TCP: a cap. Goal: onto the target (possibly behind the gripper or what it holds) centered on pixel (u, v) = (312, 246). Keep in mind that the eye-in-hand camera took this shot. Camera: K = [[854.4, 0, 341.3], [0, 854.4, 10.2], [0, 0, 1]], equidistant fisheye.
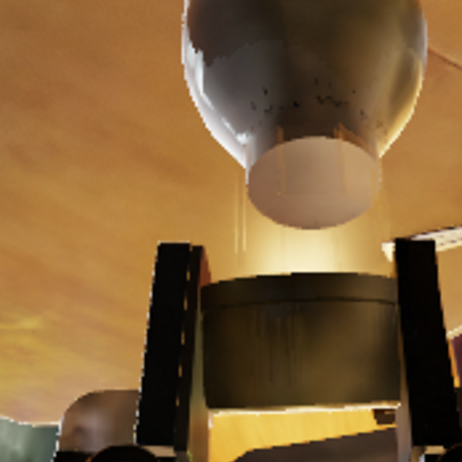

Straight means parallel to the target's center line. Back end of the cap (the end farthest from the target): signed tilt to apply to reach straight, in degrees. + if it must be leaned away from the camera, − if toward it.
-27°
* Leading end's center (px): x=298, y=289
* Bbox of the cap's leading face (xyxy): [198, 271, 399, 304]
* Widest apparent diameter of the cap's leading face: 201 px
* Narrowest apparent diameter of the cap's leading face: 32 px
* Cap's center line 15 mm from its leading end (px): x=303, y=380
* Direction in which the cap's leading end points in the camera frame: [-0.06, -0.89, 0.46]
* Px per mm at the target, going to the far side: 3.6
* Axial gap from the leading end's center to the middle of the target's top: 0.9 cm
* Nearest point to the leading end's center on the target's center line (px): x=314, y=288
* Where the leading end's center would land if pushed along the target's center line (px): x=296, y=247
